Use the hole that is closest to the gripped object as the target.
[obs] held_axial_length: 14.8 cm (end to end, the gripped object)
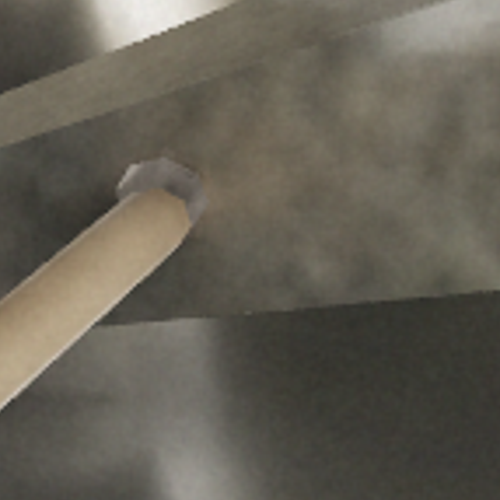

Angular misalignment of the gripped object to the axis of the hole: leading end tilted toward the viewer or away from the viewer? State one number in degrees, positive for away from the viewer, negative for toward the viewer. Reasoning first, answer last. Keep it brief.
Leading end at (153, 221)
30 mm back along its center line: (50, 310)
If it were straight, that would be at (50, 331)
The difference has a component of 15.7 px toward the viewer
At about 5.26 px/mm, that's 15.7 / 5.26 = 3.0 mm
Its rear end leans asin(3.0 / 30) = 6° that way, so its leading end points away from the viewer
Answer: 6
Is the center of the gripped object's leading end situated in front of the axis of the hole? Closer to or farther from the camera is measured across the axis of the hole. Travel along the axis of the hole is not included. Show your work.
Leading end at (153, 221), hole at (160, 197)
Gap along the axis ≈ 1.8 mm
Pushed straight in, it lands at (158, 214)
Its miss has a component of 15.8 px away from the viewer
Scale that way ≈ 5.89 px/mm
Offset = 15.8 / 5.89 = 2.7 mm
Answer: no
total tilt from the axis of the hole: 7 degrees
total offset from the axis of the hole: 3.1 mm
